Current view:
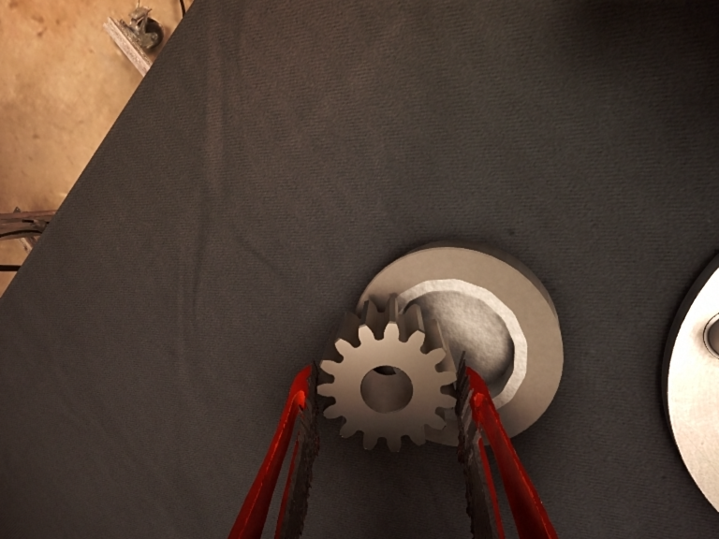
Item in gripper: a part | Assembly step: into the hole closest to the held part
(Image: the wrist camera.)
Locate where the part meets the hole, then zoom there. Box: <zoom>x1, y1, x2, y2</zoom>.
<zoom>120, 119, 540, 539</zoom>
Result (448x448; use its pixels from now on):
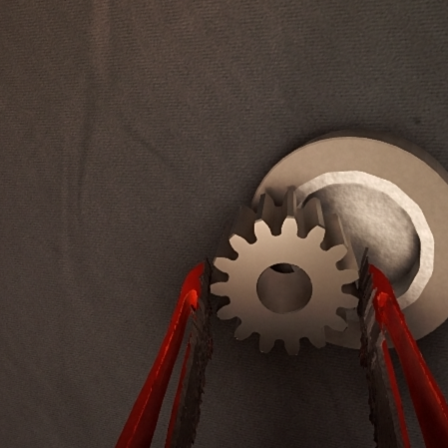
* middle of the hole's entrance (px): x=350, y=247
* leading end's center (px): x=285, y=252
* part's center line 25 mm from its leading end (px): x=284, y=287
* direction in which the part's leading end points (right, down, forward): [0.07, -0.22, 0.97]
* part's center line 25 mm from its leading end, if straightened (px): x=259, y=284
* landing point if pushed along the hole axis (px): x=291, y=244
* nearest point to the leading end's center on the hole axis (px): x=346, y=255

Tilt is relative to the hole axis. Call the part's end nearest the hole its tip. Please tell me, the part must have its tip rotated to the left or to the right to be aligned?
To the right.
